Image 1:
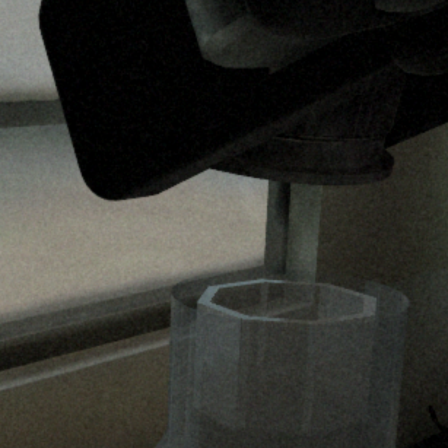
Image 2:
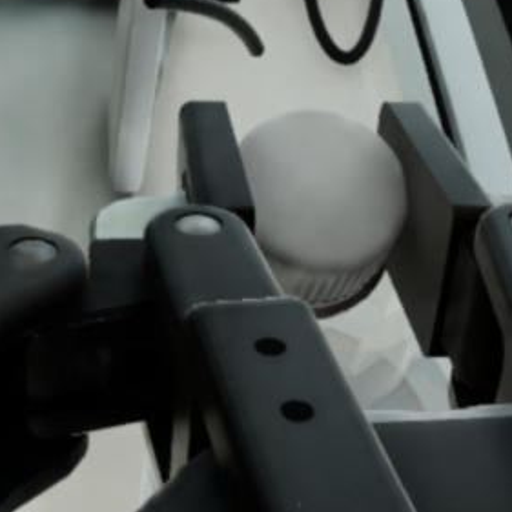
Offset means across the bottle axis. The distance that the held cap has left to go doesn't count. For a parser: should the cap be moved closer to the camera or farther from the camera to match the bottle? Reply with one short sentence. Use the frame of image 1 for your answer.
It should be moved farther from the camera.

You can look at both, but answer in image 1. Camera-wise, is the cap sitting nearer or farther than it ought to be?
nearer

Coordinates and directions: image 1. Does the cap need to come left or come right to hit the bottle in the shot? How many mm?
Right, 4.4 mm

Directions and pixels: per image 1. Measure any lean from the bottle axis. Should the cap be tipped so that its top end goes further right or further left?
left

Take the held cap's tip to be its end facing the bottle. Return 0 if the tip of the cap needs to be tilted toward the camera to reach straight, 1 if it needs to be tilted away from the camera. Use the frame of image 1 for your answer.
0

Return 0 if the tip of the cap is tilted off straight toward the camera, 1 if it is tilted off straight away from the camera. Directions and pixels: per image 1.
1
